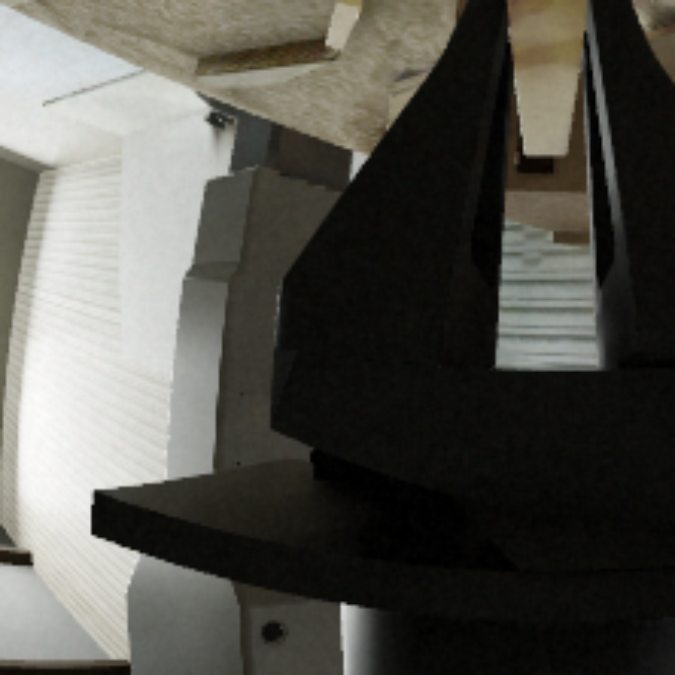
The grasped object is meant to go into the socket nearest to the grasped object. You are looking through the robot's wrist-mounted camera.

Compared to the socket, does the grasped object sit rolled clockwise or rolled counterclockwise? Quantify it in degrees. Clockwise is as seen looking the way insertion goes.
3 degrees counterclockwise

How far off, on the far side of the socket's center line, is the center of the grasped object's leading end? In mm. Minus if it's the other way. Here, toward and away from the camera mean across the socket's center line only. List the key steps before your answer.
Leading end at [545, 129], socket at [536, 148]
Gap along the axis ≈ 31.3 mm
Pushed straight in, it lands at [542, 163]
Its miss has a component of 14.8 px closer to the camera
Scale that way ≈ 3.03 px/mm
Offset = 14.8 / 3.03 = 4.9 mm
Answer: -4.9

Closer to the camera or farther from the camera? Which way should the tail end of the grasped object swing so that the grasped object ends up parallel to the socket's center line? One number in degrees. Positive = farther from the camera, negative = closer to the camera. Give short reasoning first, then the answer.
Leading end at [545, 129]
50 mm back along its center line: [548, 37]
If it were straight, that would be at [552, 44]
The difference has a component of 7.5 px farther from the camera
At about 4.39 px/mm, that's 7.5 / 4.39 = 1.7 mm
Its tail end leans asin(1.7 / 50) = 2° that way, so its leading end points closer to the camera
Answer: -2
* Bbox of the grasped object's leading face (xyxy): [524, 102, 566, 157]
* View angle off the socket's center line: 18 degrees
